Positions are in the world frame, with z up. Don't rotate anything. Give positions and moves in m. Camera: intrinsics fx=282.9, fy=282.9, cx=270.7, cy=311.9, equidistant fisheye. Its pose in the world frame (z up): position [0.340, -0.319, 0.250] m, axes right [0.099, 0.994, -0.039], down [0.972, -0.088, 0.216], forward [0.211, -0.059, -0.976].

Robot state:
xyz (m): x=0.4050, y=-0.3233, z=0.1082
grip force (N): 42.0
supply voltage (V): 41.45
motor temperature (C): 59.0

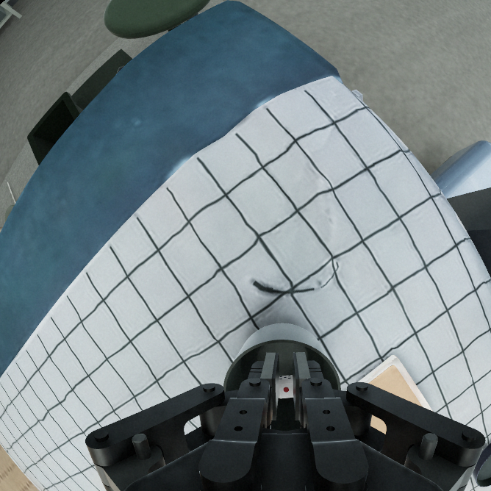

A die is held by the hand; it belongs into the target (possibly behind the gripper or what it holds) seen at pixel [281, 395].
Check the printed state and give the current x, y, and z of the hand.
x=0.4050, y=-0.3233, z=0.1082

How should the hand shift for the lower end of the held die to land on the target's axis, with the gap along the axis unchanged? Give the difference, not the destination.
x=0.0117, y=-0.0037, z=0.0000

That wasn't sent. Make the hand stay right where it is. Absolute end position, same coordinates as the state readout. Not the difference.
x=0.4050, y=-0.3233, z=0.1082
